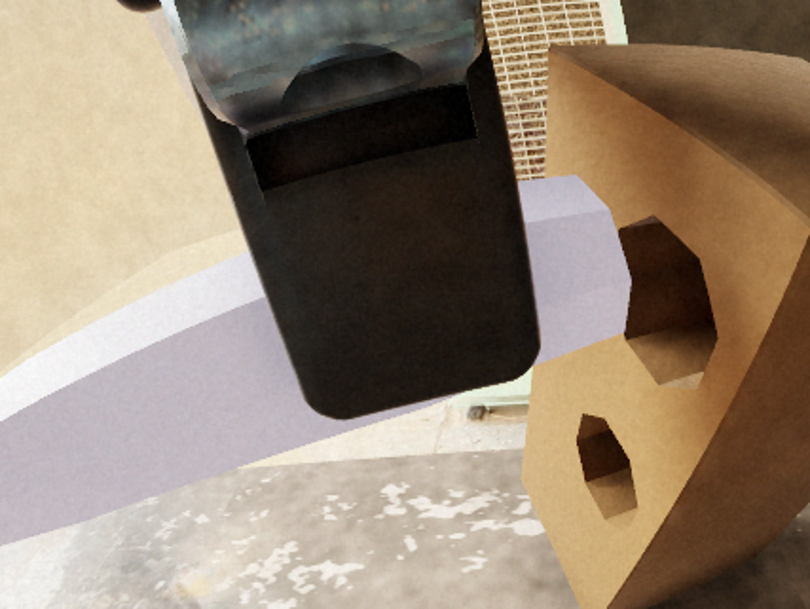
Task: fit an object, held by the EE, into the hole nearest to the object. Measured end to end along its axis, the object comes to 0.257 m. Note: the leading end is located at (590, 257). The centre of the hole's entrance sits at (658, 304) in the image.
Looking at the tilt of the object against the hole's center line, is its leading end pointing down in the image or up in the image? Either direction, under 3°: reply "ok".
ok
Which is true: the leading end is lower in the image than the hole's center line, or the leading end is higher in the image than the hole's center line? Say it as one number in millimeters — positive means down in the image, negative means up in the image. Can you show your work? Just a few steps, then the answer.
Leading end at (590, 257), hole at (658, 304)
Gap along the axis ≈ 11.4 mm
Pushed straight in, it lands at (666, 242)
Its miss has a component of 59.3 px up in the image
Scale that way ≈ 7.71 px/mm
Offset = 59.3 / 7.71 = 7.7 mm
=> -7.7
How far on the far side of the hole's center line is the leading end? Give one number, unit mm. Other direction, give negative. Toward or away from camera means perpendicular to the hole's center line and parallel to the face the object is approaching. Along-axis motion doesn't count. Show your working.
Leading end at (590, 257), hole at (658, 304)
Gap along the axis ≈ 11.4 mm
Pushed straight in, it lands at (666, 242)
Its miss has a component of 24.1 px toward the camera
Scale that way ≈ 4.2 px/mm
Offset = 24.1 / 4.2 = 5.7 mm
=> -5.7
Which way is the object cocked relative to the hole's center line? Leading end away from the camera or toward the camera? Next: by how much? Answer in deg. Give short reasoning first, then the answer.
If it were straight, the object would be seen about 62° from end-on
It's seen about 68° from end-on
Its rear end leans 68 - 62 = 6° away from the camera, so its leading end points toward the camera
=> 6° toward
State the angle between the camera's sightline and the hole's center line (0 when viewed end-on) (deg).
57
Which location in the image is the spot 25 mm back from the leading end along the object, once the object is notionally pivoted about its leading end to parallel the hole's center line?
(384, 309)
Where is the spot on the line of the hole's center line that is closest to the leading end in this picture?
(586, 322)
